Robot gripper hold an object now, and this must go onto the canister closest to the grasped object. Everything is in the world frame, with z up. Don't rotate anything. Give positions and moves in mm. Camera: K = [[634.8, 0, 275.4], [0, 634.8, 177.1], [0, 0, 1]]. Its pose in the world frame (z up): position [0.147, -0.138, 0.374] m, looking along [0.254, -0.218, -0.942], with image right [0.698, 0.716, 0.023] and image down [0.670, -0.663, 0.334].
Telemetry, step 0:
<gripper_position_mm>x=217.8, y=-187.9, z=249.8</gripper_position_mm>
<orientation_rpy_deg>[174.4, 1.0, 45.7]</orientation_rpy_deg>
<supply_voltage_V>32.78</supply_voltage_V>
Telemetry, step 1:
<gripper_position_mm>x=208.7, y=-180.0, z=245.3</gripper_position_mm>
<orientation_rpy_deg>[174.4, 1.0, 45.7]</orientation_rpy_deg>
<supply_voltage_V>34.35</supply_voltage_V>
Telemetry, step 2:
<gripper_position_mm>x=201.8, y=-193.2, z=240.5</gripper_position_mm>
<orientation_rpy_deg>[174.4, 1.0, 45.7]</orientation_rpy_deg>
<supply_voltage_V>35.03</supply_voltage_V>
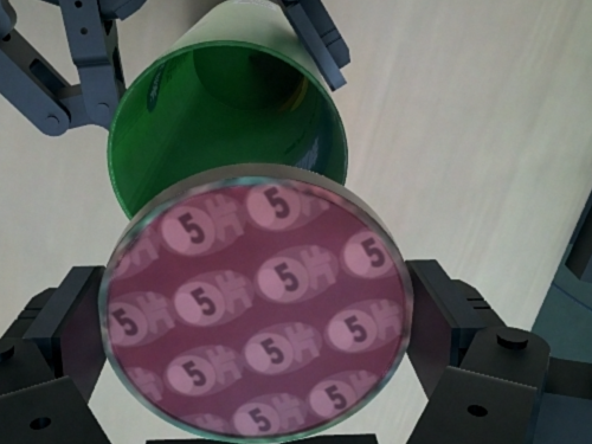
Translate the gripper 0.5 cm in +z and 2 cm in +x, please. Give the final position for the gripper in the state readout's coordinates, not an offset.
x=221.8, y=-193.2, z=245.5
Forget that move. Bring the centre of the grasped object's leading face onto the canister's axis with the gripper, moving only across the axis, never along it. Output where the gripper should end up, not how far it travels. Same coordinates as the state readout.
x=179.7, y=-182.7, z=240.5
